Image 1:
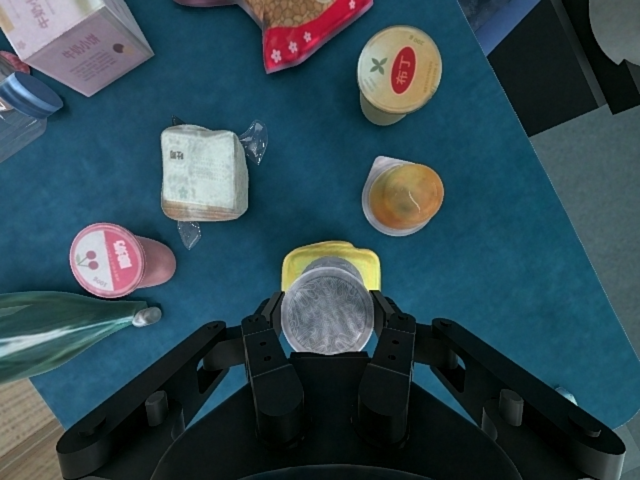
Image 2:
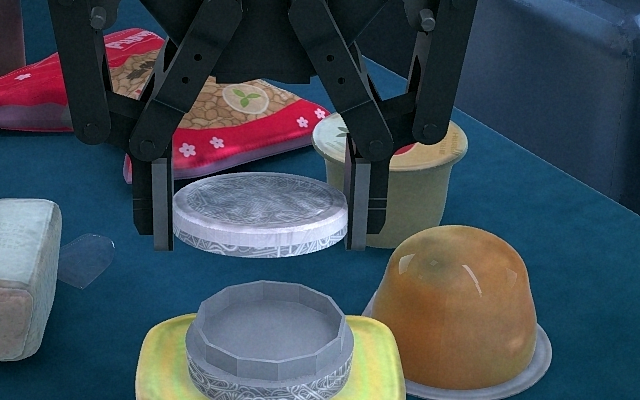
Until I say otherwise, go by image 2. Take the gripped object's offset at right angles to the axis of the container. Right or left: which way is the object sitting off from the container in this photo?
left

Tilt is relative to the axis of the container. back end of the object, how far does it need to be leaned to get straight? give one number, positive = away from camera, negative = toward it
-8°
